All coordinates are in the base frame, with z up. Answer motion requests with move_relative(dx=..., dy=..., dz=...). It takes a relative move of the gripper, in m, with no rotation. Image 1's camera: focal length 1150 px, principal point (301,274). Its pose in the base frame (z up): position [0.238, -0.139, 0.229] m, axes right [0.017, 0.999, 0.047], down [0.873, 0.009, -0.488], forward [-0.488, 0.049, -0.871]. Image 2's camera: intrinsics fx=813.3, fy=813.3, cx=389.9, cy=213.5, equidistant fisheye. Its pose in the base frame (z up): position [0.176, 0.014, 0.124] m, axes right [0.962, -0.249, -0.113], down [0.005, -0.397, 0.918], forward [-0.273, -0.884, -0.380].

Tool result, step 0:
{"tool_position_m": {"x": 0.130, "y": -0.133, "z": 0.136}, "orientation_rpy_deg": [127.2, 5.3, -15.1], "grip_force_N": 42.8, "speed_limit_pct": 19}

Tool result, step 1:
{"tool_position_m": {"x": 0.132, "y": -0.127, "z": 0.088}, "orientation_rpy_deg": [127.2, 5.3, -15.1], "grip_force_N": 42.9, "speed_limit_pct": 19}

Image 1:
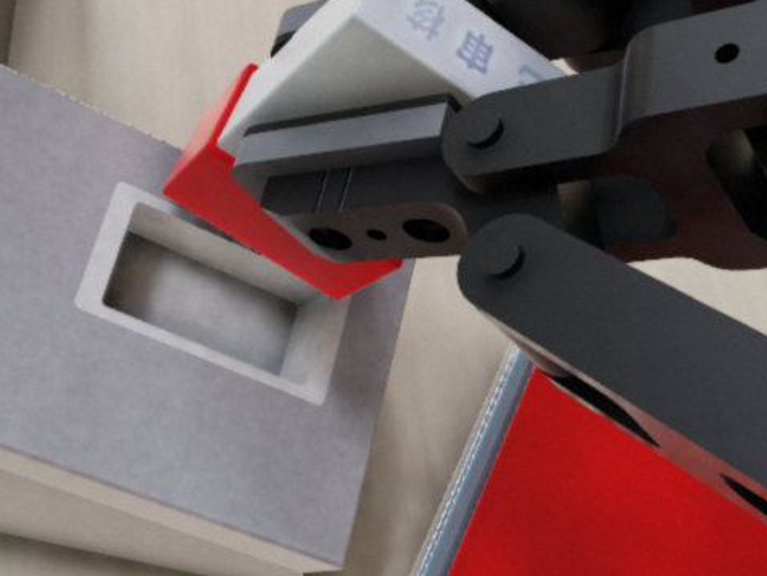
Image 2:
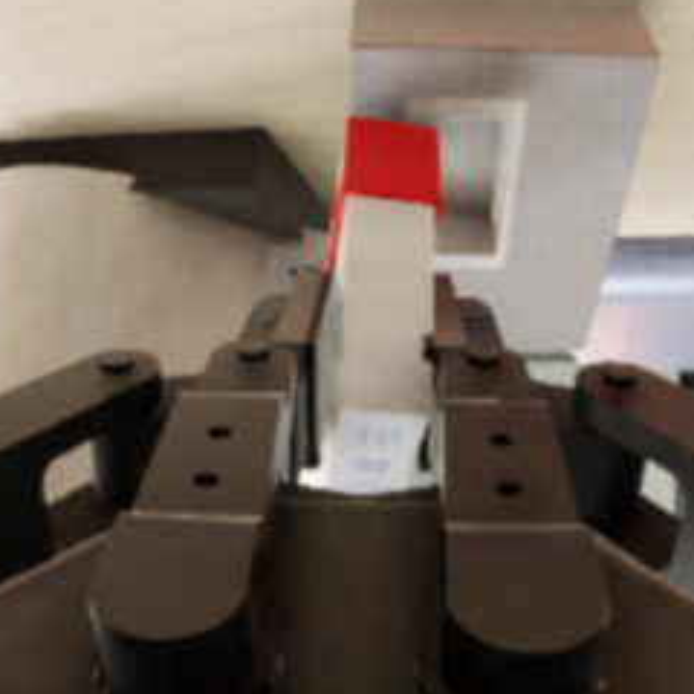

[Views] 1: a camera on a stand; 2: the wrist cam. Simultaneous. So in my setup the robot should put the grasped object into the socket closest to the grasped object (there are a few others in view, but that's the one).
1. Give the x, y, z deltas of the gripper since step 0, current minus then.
{"x": 0.002, "y": 0.006, "z": -0.048}
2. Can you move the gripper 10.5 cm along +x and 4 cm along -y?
move_relative(dx=0.105, dy=-0.040, dz=0.000)
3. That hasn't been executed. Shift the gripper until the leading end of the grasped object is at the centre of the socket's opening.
move_relative(dx=0.015, dy=-0.009, dz=-0.004)
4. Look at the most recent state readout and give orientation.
[127.2, 5.3, -15.1]
